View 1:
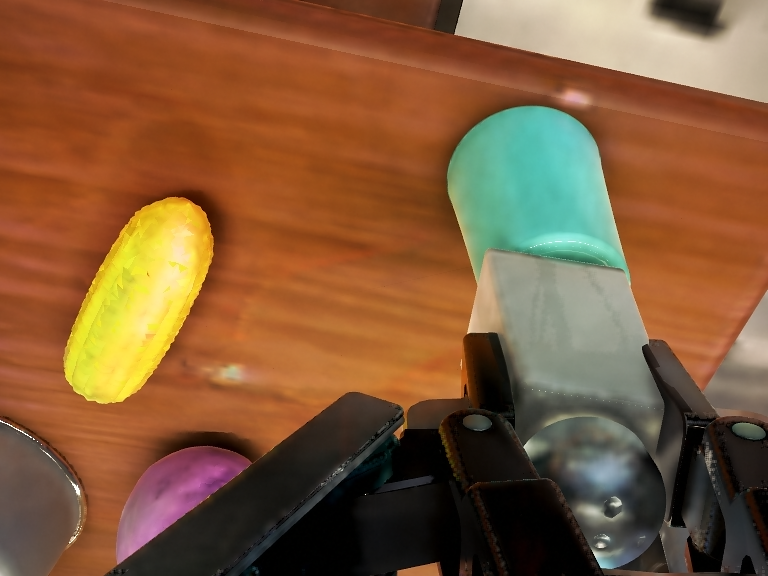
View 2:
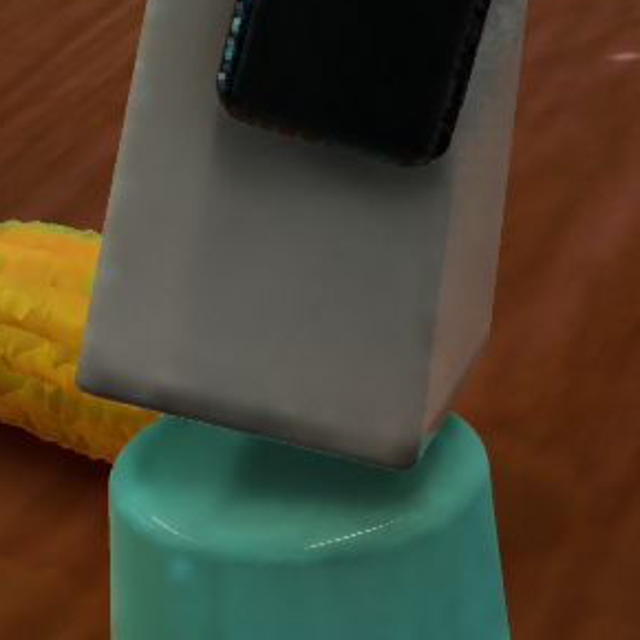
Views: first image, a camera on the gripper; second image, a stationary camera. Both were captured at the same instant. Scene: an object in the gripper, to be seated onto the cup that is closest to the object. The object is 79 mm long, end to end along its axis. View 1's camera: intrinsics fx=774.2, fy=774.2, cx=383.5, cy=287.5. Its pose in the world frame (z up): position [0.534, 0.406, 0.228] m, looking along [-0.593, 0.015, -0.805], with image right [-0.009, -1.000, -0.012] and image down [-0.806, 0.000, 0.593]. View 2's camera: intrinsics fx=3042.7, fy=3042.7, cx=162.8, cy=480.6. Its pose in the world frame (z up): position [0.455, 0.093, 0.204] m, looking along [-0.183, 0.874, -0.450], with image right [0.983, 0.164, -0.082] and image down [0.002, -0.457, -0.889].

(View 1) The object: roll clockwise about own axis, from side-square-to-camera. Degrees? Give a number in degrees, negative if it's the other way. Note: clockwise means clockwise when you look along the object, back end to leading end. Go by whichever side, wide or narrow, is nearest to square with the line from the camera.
+27
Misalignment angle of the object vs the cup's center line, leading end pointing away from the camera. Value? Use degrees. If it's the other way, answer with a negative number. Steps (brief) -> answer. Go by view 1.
If it were straight, the object would be seen about 40° from end-on
It's seen about 28° from end-on
Its back end leans 40 - 28 = 12° toward the camera, so its leading end points away from the camera
Answer: +12
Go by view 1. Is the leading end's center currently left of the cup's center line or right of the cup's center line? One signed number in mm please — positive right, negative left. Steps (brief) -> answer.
Leading end at (539, 318), cup at (557, 299)
Gap along the axis ≈ 6.5 mm
Pushed straight on, it lands at (535, 302)
Its miss has a component of 21.8 px left
Scale that way ≈ 3.91 px/mm
Offset = 21.8 / 3.91 = 5.6 mm
Answer: -5.6
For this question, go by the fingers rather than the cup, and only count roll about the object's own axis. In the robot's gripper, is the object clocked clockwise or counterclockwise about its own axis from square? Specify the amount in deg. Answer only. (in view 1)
8° clockwise
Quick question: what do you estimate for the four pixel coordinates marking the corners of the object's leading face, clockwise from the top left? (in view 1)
(485, 245), (625, 267), (589, 386), (459, 366)
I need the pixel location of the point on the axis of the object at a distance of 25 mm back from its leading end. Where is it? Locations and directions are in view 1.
(553, 369)
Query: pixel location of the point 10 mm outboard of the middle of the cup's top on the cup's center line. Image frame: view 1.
(564, 323)
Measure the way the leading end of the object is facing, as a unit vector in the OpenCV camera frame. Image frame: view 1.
[0.06, -0.42, 0.90]
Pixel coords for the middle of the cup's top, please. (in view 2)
(296, 454)
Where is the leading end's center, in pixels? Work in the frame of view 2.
(286, 372)
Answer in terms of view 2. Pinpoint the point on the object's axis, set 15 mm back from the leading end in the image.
(307, 235)
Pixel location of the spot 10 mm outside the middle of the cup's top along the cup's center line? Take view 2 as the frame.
(290, 364)
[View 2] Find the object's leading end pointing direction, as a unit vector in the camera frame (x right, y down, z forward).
[-0.12, 0.89, 0.44]
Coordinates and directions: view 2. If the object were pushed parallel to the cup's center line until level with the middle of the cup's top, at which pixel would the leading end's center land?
(290, 430)
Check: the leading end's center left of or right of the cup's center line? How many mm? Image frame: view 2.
0.4 mm left
